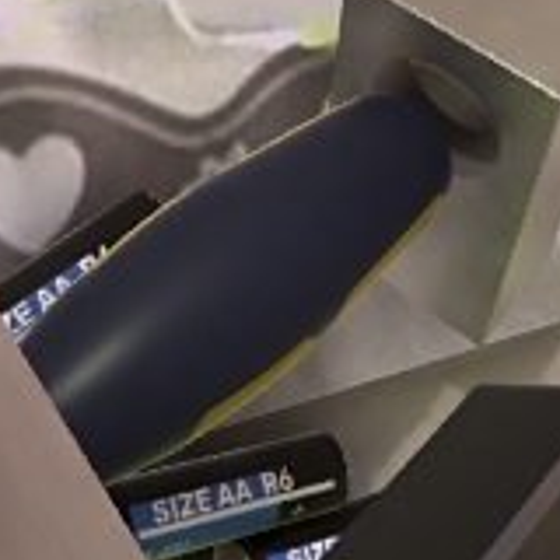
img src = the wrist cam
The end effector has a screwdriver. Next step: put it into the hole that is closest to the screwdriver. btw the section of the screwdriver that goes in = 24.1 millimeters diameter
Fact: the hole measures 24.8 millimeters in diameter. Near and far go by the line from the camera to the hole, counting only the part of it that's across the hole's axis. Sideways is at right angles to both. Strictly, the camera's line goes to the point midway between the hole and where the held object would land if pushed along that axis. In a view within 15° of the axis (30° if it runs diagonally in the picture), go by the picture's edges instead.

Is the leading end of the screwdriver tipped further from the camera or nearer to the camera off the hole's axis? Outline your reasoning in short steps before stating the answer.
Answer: If it were straight, the screwdriver would be seen about 57° from end-on
It's seen about 56° from end-on
Its rear end leans 57 - 56 = 1° nearer to the camera, so its leading end points further from the camera
Answer: further

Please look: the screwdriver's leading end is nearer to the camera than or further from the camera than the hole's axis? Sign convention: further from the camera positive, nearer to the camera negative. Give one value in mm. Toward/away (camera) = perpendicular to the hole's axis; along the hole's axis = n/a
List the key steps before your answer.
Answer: Leading end at (411, 140), hole at (434, 118)
Gap along the axis ≈ 3.3 mm
Pushed straight in, it lands at (422, 128)
Its miss has a component of 15.3 px further from the camera
Scale that way ≈ 3.37 px/mm
Offset = 15.3 / 3.37 = 4.5 mm
Answer: 4.5

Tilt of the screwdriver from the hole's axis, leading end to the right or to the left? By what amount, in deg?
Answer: 9° right

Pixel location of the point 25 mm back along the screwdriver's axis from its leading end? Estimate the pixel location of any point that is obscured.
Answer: (305, 223)

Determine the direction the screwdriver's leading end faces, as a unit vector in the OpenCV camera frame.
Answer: [0.70, -0.43, 0.57]

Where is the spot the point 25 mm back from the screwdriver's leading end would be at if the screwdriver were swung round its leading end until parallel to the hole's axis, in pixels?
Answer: (321, 243)
